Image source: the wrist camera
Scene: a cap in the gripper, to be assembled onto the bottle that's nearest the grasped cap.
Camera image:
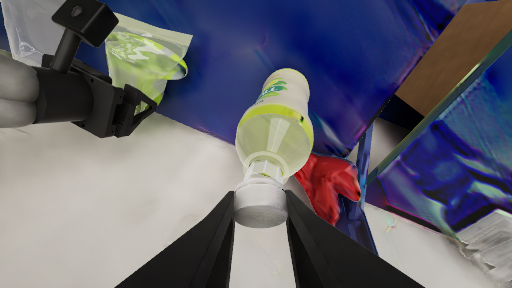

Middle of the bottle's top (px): [262, 186]
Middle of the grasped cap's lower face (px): [260, 192]
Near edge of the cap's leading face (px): [264, 177]
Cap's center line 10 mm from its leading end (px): [260, 208]
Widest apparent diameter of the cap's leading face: 51 px
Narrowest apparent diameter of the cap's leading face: 27 px
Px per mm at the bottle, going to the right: 1.6
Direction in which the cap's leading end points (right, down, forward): [0.00, -0.71, 0.70]
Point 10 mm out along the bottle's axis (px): [259, 198]
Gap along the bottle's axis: 5 mm
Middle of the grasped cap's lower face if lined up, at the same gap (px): [260, 192]
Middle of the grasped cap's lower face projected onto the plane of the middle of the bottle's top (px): [261, 186]

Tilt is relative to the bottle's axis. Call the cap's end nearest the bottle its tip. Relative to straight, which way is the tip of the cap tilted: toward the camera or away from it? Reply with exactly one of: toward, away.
toward

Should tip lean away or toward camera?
away

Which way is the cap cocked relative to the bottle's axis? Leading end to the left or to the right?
Left

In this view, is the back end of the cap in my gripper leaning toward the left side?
No
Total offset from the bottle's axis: 0 mm
